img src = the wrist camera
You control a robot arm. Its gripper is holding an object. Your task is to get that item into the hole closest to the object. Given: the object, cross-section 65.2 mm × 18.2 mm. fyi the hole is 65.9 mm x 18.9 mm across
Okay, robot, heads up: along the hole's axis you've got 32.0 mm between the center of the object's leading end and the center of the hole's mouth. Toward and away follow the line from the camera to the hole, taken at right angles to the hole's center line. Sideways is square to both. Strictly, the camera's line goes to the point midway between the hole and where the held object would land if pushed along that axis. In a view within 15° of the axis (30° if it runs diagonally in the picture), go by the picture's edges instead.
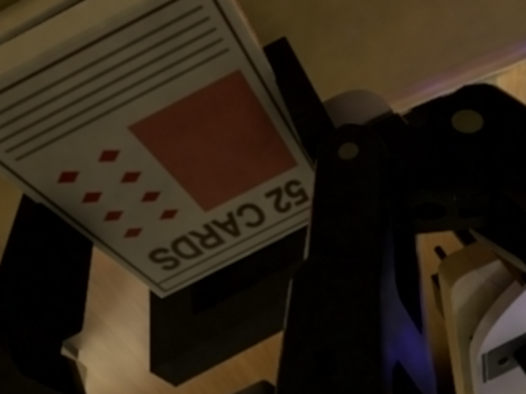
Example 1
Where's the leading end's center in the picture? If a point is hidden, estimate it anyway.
[247, 227]
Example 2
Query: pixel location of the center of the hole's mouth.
[263, 252]
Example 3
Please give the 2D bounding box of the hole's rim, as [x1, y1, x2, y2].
[188, 193, 347, 316]
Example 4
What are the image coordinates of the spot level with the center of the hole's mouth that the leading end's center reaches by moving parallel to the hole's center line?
[284, 270]
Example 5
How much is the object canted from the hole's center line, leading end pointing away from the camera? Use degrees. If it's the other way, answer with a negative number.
1
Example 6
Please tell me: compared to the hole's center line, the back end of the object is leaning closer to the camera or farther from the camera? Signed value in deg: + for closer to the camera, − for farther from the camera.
1
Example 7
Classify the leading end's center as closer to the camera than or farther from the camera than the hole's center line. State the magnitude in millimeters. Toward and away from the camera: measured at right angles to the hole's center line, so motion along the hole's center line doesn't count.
Closer, 12 mm
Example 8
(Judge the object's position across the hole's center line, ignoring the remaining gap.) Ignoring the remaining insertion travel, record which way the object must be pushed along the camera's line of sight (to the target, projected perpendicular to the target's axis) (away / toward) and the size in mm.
Away, 12 mm
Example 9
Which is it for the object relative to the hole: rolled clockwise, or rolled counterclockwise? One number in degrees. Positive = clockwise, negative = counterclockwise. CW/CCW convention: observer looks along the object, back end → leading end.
1
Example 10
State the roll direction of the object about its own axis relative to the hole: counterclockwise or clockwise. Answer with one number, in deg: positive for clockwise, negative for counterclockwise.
1
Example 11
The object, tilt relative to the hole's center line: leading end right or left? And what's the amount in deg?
0 deg
